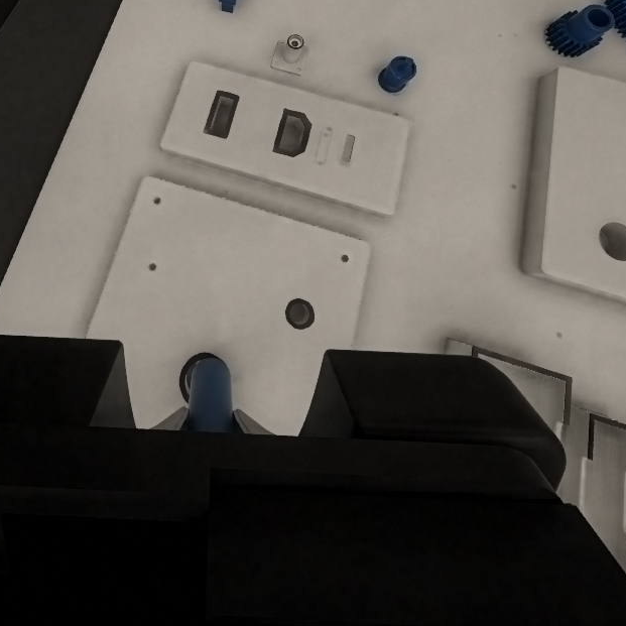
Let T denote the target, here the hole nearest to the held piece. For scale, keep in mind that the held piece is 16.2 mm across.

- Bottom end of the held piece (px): [211, 377]
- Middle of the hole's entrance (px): [205, 381]
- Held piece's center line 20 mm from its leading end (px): [210, 406]
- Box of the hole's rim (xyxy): [184, 359, 225, 404]
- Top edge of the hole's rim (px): [205, 359]
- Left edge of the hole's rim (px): [184, 381]
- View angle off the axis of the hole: 13.3°
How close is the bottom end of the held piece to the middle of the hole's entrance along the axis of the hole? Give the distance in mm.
Hard to tell when looking along the axis: probably 0 to 11 mm. A side view would settle it.
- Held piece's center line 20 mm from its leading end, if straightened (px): [210, 390]
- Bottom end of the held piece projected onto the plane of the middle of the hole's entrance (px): [211, 374]
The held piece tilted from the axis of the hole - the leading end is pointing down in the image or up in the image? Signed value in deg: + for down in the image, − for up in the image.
-15.0
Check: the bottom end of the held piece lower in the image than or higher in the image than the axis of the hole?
Higher
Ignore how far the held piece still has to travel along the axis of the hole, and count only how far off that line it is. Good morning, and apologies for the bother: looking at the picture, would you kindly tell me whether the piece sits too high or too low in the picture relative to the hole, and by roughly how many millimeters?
Too high, by 2.9 mm
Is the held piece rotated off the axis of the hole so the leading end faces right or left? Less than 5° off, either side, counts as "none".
none
